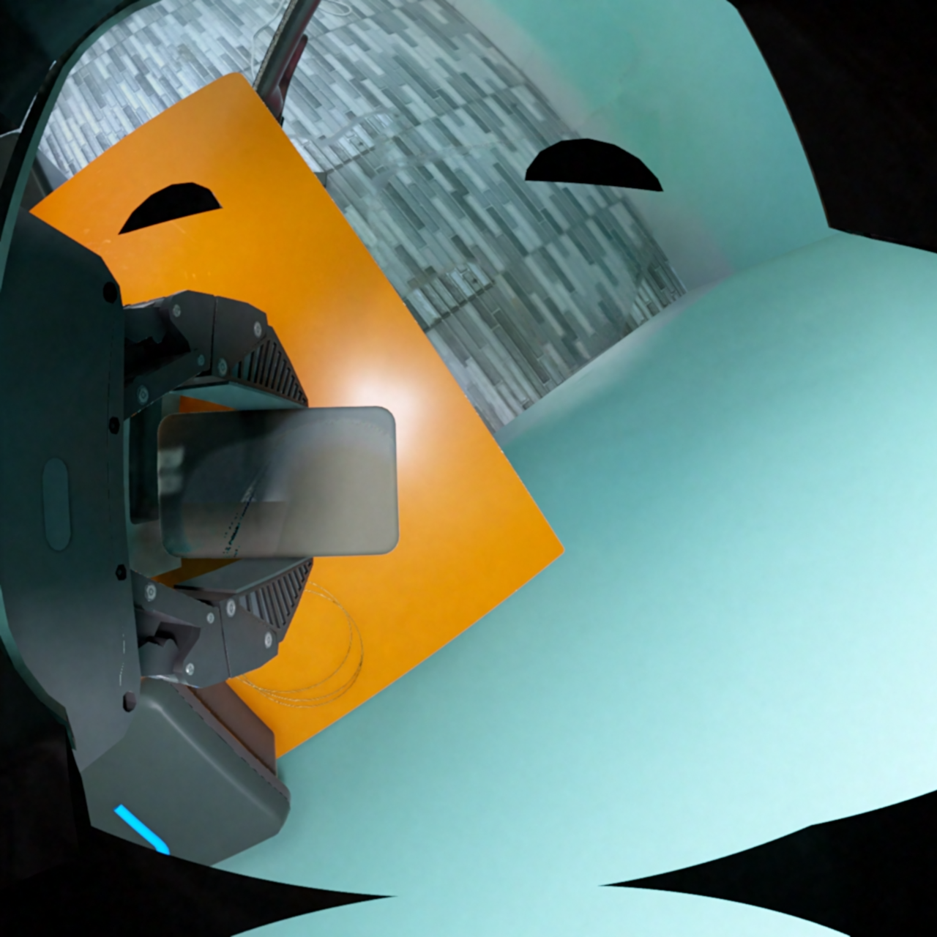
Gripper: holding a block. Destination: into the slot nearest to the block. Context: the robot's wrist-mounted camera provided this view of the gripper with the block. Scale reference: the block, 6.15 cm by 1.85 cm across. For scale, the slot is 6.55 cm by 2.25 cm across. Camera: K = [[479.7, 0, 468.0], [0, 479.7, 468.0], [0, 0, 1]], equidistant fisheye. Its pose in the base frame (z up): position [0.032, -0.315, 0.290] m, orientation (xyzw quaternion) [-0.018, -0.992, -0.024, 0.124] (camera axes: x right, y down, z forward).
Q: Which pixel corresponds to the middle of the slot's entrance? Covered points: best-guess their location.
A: [145, 450]
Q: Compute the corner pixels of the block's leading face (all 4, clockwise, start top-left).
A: [156, 421], [172, 425], [175, 545], [159, 550]
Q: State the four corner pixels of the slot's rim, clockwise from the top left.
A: [132, 375], [163, 381], [161, 519], [130, 525]
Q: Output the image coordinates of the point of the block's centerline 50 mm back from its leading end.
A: [269, 483]
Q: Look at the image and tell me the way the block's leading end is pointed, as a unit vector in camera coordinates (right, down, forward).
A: [-0.98, 0.03, -0.19]
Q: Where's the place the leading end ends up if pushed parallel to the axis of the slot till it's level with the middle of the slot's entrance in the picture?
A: [143, 484]
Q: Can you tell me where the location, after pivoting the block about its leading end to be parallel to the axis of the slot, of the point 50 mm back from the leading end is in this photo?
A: [257, 491]
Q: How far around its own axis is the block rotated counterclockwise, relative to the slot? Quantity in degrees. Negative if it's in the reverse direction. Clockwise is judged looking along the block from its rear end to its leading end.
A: -3
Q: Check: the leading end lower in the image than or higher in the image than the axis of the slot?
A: Lower
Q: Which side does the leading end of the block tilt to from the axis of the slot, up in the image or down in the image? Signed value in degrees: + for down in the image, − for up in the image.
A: 4
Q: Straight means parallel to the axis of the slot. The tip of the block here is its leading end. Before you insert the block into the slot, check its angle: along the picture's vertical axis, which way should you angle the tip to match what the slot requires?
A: Up
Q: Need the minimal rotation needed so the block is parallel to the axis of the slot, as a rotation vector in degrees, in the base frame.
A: [0, 15, -3]
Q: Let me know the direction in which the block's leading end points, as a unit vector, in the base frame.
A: [1.00, -0.01, -0.06]
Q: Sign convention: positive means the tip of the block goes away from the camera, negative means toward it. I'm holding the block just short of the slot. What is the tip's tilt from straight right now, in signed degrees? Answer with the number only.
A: -15
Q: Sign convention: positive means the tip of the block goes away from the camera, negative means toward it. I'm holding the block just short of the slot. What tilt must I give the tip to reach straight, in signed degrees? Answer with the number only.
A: 15
